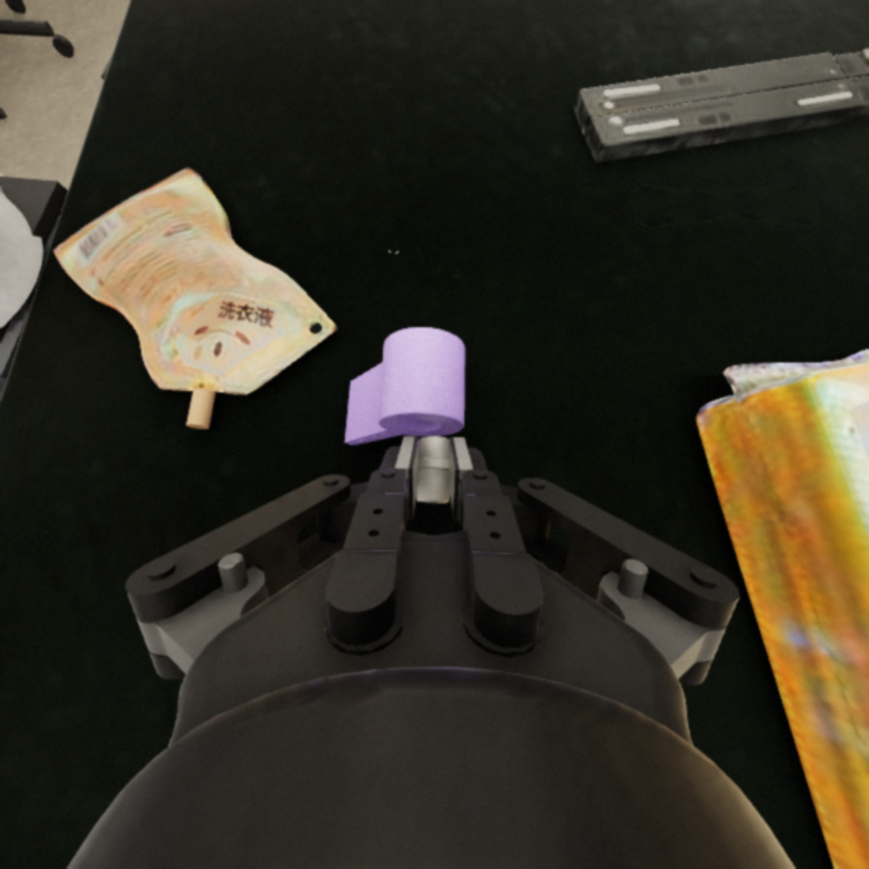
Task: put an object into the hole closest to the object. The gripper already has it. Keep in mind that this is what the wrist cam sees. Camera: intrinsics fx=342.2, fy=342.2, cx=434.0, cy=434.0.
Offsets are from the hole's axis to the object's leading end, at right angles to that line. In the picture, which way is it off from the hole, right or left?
right
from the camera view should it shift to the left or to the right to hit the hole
to the left
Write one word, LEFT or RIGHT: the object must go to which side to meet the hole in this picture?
LEFT
